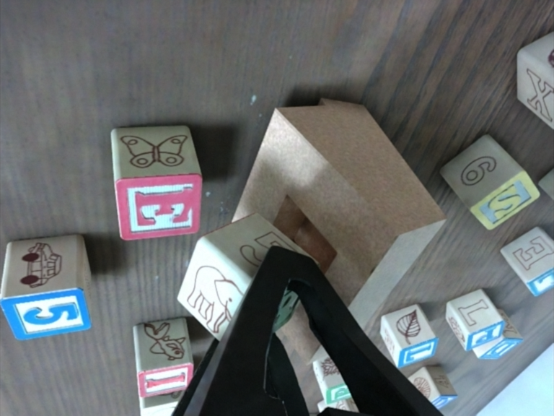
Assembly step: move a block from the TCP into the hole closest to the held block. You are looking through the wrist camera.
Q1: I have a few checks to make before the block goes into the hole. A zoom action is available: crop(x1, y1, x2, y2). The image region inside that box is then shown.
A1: crop(200, 150, 420, 370)
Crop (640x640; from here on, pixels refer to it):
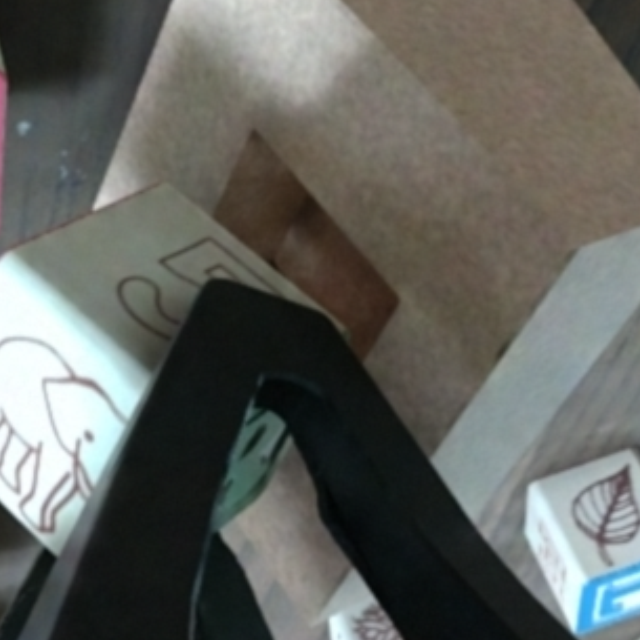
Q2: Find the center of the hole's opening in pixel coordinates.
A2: [279, 293]
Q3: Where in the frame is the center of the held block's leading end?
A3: [217, 338]
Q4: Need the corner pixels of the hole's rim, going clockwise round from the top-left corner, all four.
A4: [253, 126], [401, 299], [304, 457], [178, 288]
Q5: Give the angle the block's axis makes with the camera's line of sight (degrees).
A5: 43°
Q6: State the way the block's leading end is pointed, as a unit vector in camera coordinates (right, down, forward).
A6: [0.58, -0.26, 0.77]
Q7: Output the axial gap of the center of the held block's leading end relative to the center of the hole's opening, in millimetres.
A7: 11.3 mm
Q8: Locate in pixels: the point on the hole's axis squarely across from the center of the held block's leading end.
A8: [211, 314]
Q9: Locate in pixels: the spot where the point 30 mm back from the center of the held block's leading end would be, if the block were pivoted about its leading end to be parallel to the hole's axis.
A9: [8, 406]
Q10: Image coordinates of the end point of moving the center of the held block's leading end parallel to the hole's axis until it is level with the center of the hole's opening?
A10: [284, 316]
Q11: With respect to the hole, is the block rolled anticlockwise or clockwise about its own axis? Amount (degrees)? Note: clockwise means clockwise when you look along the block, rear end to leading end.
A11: Anticlockwise, 3°
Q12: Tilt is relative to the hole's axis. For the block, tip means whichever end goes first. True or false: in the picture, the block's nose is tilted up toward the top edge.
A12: True
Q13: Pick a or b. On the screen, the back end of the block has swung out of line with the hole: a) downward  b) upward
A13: a
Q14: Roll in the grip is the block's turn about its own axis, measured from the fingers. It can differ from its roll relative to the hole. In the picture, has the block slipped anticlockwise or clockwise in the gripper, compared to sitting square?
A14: anticlockwise
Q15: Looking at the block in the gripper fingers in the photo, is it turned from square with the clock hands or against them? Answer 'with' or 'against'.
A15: against
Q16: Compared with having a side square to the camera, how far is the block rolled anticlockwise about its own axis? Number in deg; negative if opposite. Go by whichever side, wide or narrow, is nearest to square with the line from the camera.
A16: 25
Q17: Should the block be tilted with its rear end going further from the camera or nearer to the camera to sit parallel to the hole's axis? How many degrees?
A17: Further, 12°
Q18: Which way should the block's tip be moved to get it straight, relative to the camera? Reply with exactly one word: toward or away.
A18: toward
